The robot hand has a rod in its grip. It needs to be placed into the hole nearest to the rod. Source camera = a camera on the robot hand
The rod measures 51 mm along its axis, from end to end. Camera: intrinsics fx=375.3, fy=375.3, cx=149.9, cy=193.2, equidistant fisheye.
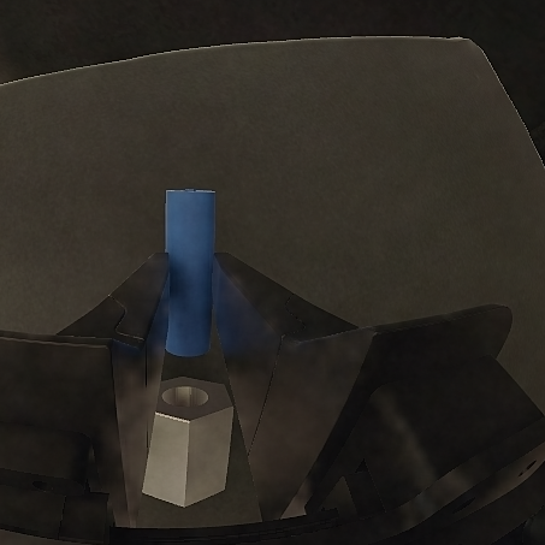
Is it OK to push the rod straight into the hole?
No. Tilt the rod's back end 6 degrees to the far side, pivoting on its leading end. Move the rod 9 mm to the far side. Then push it straight in.
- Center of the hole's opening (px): (185, 396)
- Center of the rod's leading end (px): (187, 349)
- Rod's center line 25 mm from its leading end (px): (189, 275)
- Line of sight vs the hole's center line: 62 degrees
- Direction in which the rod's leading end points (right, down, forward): [0.00, 1.00, 0.05]
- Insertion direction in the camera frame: [-0.01, 1.00, -0.06]

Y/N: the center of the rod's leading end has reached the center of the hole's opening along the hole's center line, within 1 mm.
No
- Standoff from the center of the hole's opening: 22 mm
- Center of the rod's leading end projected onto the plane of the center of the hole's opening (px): (185, 408)
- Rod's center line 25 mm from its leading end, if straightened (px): (189, 273)
